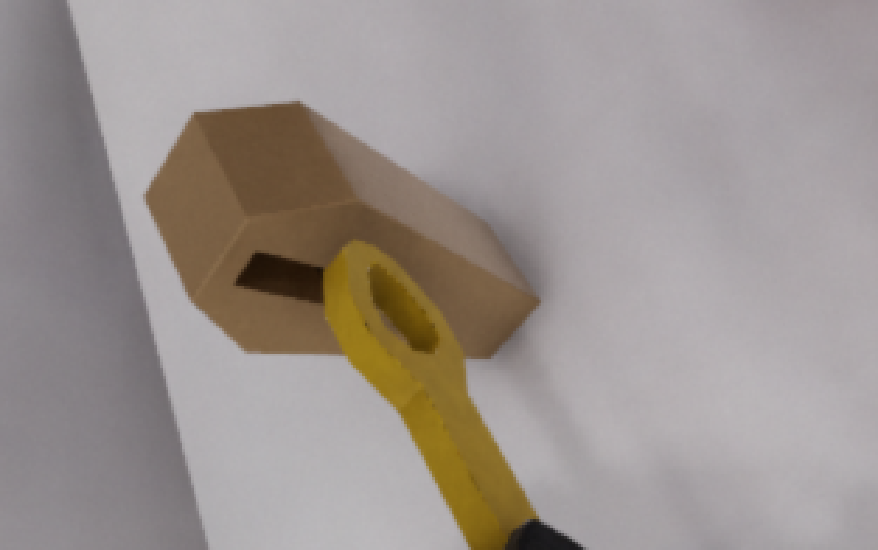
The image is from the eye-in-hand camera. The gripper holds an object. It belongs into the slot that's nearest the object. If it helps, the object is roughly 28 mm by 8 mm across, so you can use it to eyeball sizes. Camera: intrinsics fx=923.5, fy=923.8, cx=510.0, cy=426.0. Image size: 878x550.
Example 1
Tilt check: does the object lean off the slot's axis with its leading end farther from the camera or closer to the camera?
closer
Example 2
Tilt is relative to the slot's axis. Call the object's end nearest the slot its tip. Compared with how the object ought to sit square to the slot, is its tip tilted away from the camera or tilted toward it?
Toward it
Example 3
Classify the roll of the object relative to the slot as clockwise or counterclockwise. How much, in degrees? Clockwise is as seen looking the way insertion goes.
1° clockwise
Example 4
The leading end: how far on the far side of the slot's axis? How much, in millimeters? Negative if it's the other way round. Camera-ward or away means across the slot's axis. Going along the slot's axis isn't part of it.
-11.3
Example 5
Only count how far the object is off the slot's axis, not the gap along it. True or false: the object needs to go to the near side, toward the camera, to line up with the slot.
False
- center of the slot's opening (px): (299, 281)
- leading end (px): (353, 254)
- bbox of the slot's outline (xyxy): [232, 250, 361, 307]
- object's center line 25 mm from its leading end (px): (401, 342)
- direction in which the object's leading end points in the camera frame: [-0.46, -0.80, 0.39]
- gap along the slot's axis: 9.8 mm
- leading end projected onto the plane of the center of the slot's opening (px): (335, 224)
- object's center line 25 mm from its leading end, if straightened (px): (401, 337)
